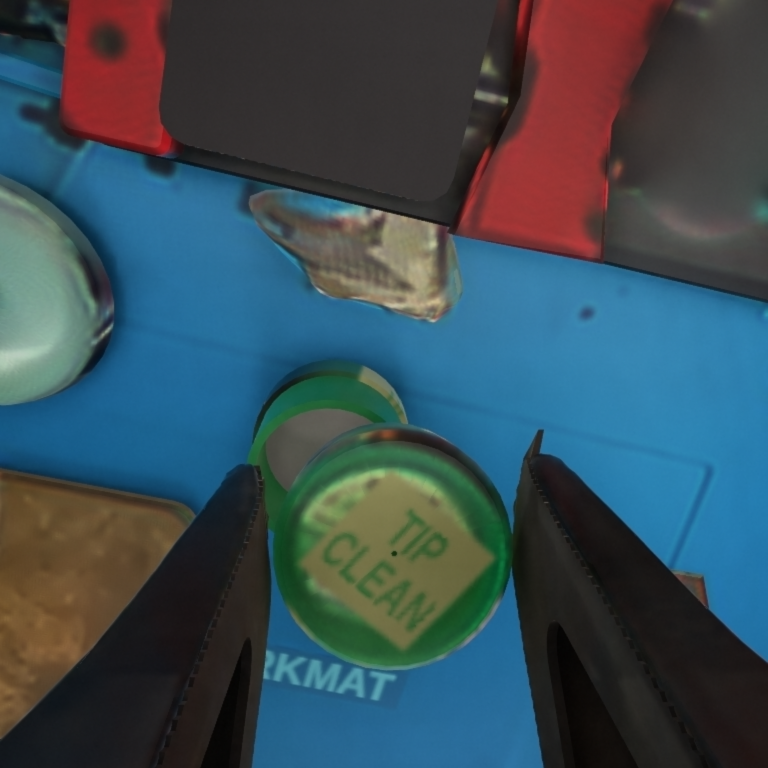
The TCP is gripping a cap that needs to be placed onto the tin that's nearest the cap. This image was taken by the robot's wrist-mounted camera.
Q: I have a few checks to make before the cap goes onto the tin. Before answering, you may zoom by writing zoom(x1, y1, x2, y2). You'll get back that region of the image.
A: zoom(170, 220, 620, 670)
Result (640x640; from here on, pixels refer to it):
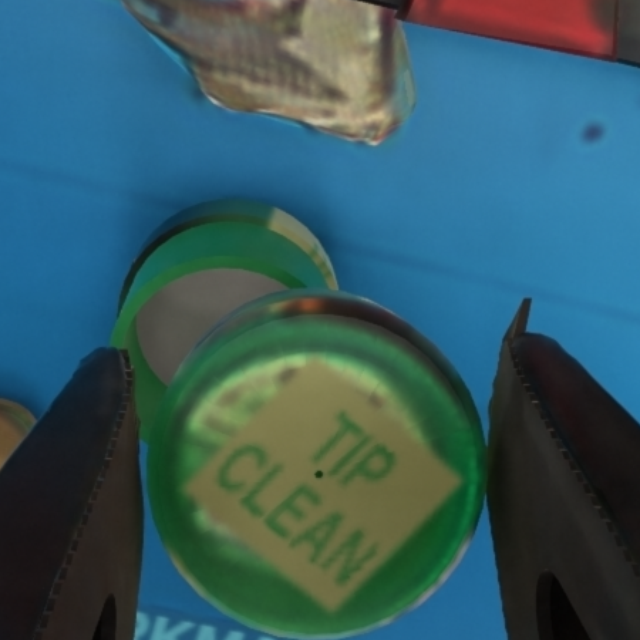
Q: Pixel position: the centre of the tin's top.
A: (226, 368)
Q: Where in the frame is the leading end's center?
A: (310, 432)
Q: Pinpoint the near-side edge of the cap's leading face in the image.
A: (310, 287)
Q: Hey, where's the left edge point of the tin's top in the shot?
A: (106, 369)
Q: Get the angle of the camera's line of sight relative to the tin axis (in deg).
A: 25 deg
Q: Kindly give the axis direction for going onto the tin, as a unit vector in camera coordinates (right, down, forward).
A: [-0.04, -0.28, 0.96]
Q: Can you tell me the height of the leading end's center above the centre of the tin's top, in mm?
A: 9.6 mm
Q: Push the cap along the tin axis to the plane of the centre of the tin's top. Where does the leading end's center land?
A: (306, 391)
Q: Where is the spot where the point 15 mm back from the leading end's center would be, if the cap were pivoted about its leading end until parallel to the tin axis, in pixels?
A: (318, 516)
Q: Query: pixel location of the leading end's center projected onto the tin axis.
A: (222, 407)
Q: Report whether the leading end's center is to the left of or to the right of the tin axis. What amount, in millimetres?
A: right, 9.0 mm
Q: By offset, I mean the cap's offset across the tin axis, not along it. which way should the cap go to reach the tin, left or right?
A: left
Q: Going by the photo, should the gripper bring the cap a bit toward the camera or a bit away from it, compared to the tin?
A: A bit toward the camera, 2.9 mm.
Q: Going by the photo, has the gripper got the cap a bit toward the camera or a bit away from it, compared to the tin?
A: A bit away from the camera, 2.9 mm.
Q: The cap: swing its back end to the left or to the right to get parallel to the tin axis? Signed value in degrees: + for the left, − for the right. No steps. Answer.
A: 0
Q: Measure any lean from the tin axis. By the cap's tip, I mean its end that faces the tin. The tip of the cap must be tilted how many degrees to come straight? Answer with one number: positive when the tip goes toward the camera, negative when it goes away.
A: +17°
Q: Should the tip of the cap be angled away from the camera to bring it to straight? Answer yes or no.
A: no
